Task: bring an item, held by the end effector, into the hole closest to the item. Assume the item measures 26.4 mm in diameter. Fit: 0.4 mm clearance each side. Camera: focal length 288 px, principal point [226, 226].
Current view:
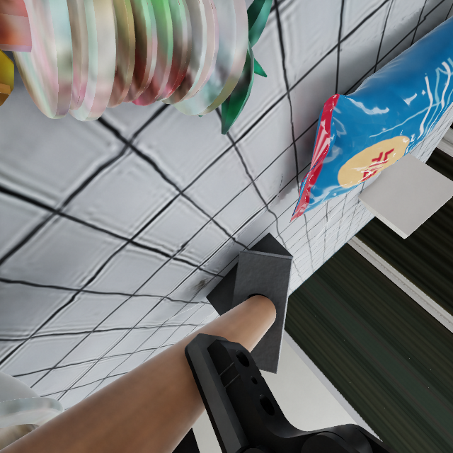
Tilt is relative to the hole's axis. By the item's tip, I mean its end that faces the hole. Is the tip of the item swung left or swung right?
It's swung right.
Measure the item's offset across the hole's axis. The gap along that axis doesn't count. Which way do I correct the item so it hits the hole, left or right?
left
